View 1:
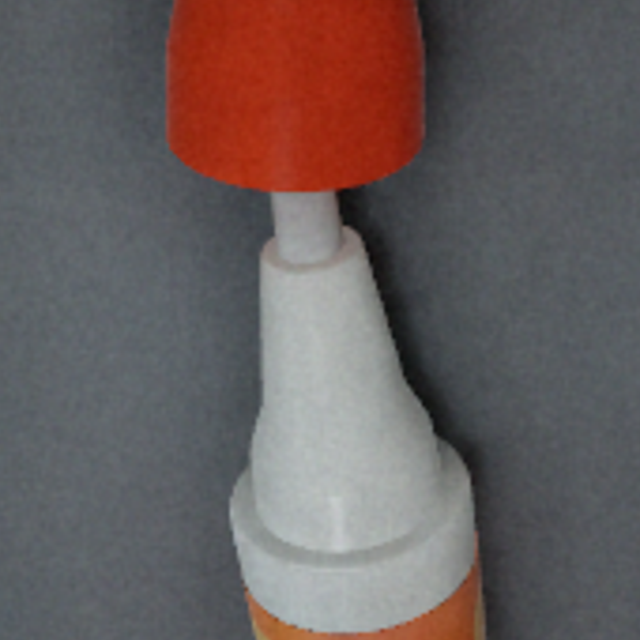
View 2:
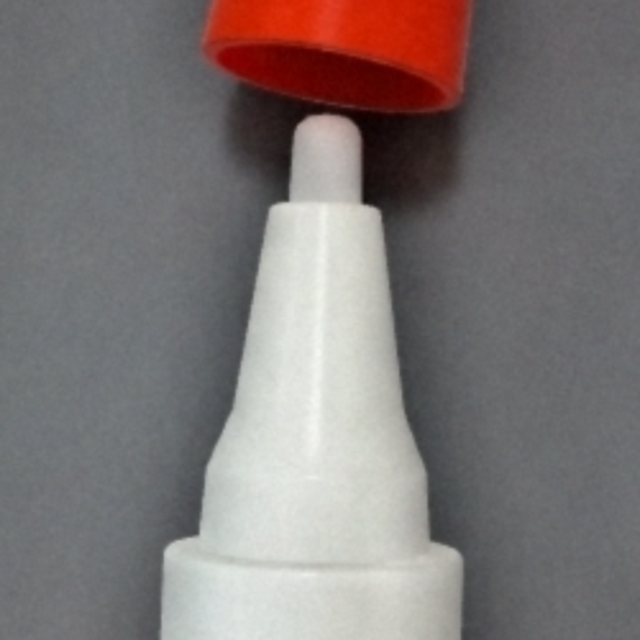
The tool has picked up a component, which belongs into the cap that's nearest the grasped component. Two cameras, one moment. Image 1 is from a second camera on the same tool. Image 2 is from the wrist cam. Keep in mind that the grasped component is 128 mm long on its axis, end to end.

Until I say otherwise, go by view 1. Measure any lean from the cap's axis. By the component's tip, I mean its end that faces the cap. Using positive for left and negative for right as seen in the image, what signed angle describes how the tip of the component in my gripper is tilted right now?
8°
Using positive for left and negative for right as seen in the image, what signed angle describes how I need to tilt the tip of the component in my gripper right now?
-8°
